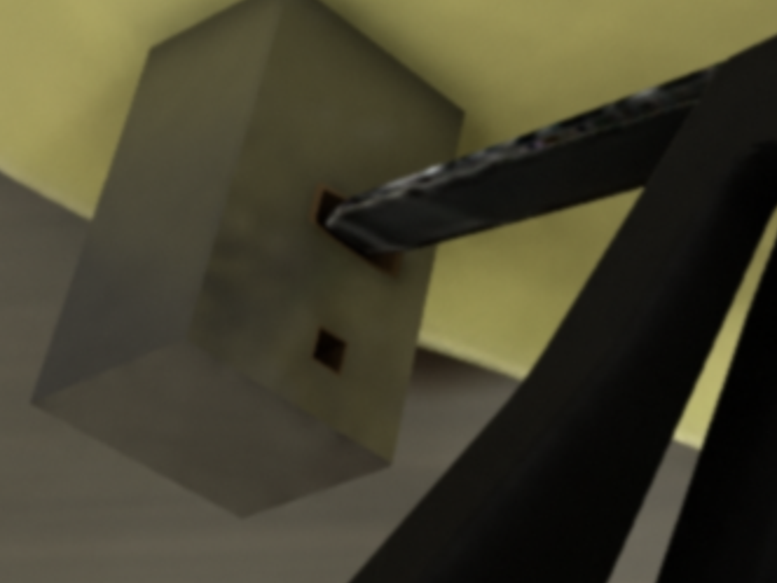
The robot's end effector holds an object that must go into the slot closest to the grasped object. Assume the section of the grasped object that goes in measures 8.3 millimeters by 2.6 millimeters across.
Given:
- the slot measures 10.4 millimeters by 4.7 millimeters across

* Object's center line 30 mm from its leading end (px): [578, 163]
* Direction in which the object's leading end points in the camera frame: [-0.80, 0.25, 0.55]
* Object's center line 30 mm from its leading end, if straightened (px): [586, 131]
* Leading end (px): [350, 233]
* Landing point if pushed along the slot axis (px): [328, 242]
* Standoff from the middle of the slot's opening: 3.1 mm
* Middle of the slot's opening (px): [358, 231]
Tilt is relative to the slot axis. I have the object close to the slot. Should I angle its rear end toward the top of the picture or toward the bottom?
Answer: Top
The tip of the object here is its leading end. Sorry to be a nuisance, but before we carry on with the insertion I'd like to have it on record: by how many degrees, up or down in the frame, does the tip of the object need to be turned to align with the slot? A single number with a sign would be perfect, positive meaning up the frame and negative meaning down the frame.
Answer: -4°
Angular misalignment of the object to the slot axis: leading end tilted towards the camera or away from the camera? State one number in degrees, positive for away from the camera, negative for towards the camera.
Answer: +5
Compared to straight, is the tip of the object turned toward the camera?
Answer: No
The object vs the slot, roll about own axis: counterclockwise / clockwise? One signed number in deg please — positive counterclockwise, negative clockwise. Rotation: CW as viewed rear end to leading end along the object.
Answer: +1
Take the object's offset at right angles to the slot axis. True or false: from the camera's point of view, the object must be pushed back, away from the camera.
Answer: True
